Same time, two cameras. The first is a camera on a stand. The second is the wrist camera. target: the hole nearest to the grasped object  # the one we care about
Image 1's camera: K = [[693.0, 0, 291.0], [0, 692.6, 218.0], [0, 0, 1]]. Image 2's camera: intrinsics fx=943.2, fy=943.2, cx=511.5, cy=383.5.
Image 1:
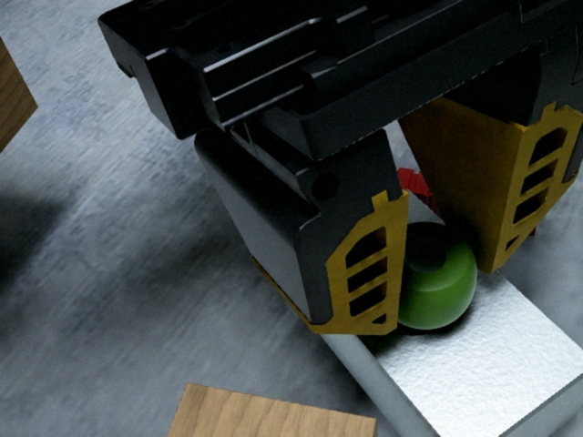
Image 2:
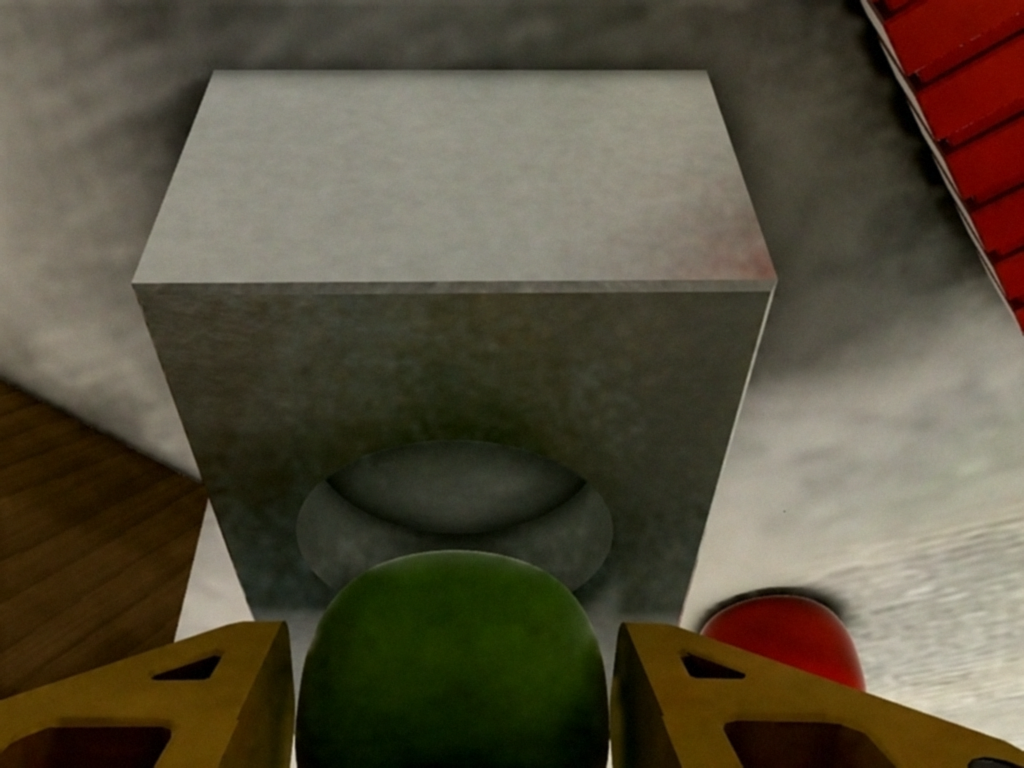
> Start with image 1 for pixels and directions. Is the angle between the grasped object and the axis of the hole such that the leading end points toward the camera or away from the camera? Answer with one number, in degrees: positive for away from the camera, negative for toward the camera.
1
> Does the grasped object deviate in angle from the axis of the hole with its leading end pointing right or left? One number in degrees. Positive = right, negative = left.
-1
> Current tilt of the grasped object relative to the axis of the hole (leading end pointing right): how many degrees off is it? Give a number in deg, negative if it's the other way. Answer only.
-1
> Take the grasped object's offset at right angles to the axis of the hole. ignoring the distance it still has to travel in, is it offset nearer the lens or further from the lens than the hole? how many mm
nearer the lens, 4.1 mm
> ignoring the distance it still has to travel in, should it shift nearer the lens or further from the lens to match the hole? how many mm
further from the lens, 4.1 mm
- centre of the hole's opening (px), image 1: [411, 290]
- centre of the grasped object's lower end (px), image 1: [423, 293]
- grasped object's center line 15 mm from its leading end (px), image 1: [424, 264]
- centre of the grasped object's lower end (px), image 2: [456, 612]
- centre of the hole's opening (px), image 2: [455, 541]
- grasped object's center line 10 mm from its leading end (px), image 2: [454, 708]
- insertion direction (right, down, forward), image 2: [-0.03, -0.72, 0.69]
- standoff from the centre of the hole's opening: 4.8 mm
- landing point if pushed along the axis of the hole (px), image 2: [457, 571]
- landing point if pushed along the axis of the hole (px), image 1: [422, 302]
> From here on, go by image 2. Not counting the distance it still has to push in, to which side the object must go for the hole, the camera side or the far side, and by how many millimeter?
To the camera side, 5.4 mm.
